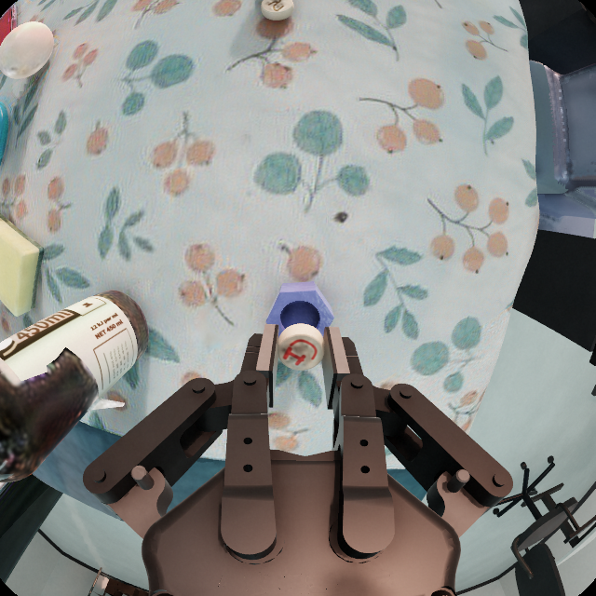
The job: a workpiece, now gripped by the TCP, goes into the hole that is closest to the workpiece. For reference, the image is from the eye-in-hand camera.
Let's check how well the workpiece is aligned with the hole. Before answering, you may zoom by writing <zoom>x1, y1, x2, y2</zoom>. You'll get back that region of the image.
<zoom>250, 290, 350, 390</zoom>
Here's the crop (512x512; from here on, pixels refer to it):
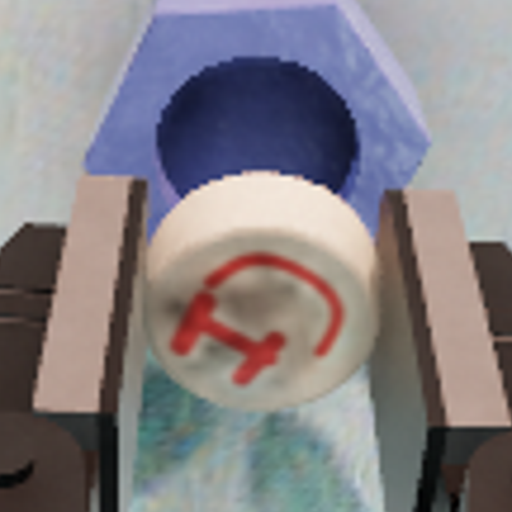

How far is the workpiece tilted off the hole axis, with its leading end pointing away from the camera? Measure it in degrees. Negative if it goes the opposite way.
-9

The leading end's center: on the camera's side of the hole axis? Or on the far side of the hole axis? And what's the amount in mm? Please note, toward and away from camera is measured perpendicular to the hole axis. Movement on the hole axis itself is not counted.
0.2 mm to the far side

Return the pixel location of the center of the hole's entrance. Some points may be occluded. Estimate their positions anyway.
x=256, y=155

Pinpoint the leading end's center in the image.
x=261, y=266

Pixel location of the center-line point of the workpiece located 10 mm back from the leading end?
x=261, y=324

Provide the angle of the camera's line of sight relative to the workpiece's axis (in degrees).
34

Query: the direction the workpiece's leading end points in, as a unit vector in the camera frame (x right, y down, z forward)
[0.01, -0.43, 0.90]

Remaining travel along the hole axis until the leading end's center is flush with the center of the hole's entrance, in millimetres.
31.8 mm

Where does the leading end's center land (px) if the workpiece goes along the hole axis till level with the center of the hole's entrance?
x=261, y=157

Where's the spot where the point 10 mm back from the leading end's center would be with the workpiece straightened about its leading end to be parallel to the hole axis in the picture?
x=261, y=310

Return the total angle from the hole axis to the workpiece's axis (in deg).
9
